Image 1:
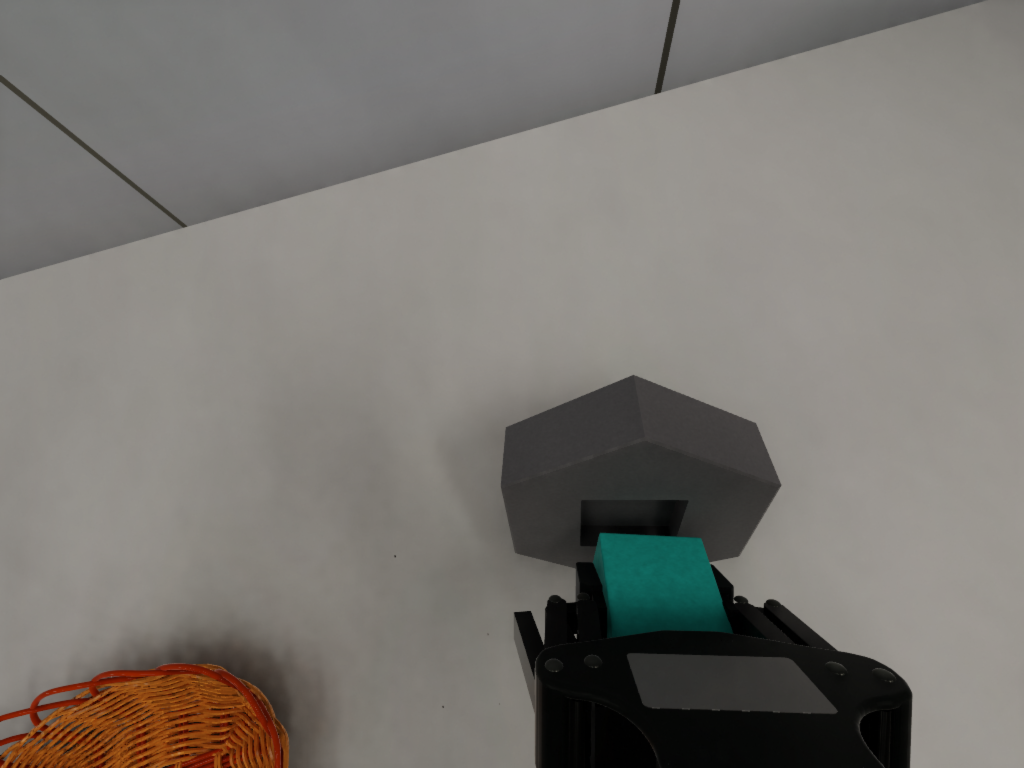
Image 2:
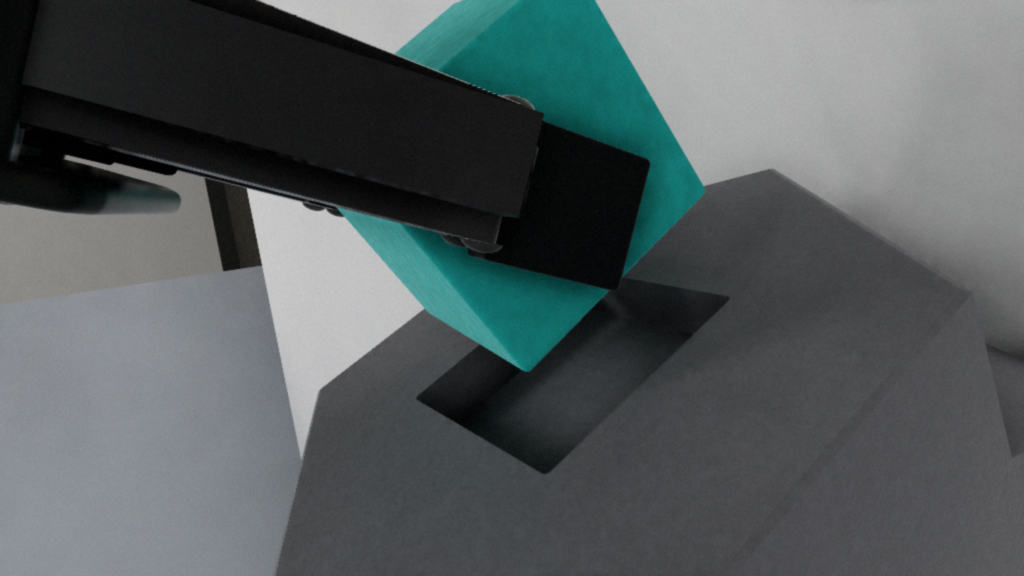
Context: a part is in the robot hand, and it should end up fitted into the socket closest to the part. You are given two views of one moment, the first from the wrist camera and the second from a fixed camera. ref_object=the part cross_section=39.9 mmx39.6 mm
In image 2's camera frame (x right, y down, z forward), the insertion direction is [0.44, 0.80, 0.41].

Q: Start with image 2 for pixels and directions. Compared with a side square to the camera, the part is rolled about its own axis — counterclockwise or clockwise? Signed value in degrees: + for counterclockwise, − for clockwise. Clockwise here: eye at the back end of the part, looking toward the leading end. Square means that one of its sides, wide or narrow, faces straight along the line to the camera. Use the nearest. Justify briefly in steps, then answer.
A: Across its leading end, its midline runs from (472,341) to (632,183)
Square to the camera, that would run from (461,328) to (650,189)
So it's rolled about 18° counterclockwise
=> 18
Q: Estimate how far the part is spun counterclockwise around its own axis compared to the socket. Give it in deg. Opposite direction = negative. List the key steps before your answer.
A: Across its leading end, its midline runs from (472,341) to (632,183)
Matched to the socket, that would run from (478,343) to (624,183)
So it's rolled about 6° clockwise
=> -6
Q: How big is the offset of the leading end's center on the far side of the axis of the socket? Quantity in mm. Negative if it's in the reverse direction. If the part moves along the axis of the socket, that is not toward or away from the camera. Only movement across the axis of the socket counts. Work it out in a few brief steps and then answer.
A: Image 2: leading end at (555,259), socket at (561,351)
Image 1: leading end at (640,562), socket at (629,525)
Let g be the gap along the axis, d the offset away from image 2's camera, and s the offset to the right in image 2
s ≈ 6.2 mm
In image 2 it looks 14.2 mm out along the axis: 0.87 g + 0.5 d - 0.01 s = 14.2
In image 1 it looks 2.4 mm across the axis (right is positive): 0.82 d - 0.58 s = 2.4
Solving: g = 12.2 mm, d = 7.3 mm
=> 7.3
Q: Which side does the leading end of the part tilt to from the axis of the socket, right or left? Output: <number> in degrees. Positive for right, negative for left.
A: 9
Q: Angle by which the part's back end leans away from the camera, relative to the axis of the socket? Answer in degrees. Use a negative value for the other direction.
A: -3
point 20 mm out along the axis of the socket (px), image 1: (636,572)
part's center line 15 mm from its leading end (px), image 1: (647,597)
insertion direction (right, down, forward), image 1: [0.06, -0.71, 0.70]
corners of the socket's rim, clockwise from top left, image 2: (414,398), (571,268), (732,297), (545,475)
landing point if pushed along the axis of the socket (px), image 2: (583,316)
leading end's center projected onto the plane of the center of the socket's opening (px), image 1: (636,534)
